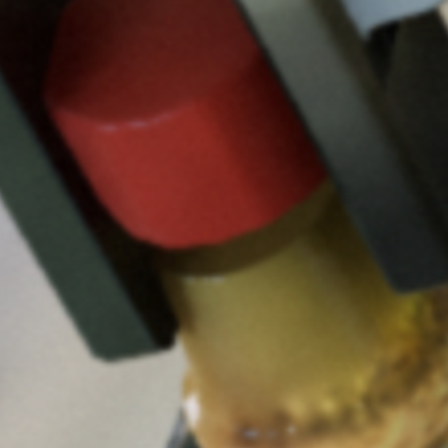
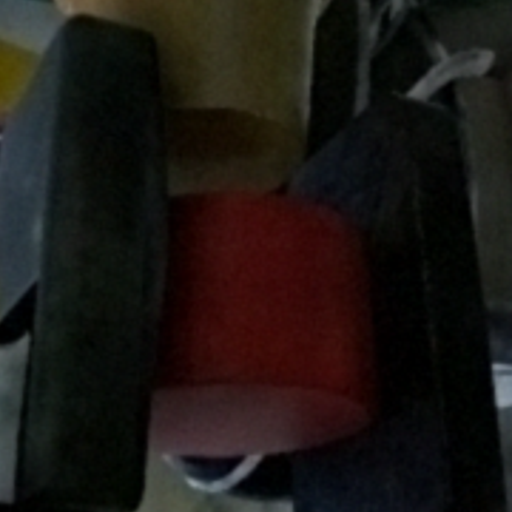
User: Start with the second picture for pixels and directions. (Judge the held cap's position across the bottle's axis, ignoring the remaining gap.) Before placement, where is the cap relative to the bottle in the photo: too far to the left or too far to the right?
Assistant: It's too far to the right.
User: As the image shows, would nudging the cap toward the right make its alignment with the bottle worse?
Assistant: Yes
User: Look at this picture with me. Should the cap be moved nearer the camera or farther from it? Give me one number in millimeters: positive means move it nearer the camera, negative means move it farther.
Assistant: +2.6 mm
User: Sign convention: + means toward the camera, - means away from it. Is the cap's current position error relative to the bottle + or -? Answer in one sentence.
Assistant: The error is -.
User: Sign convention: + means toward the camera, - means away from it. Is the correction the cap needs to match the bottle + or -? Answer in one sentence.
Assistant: The correction is +.
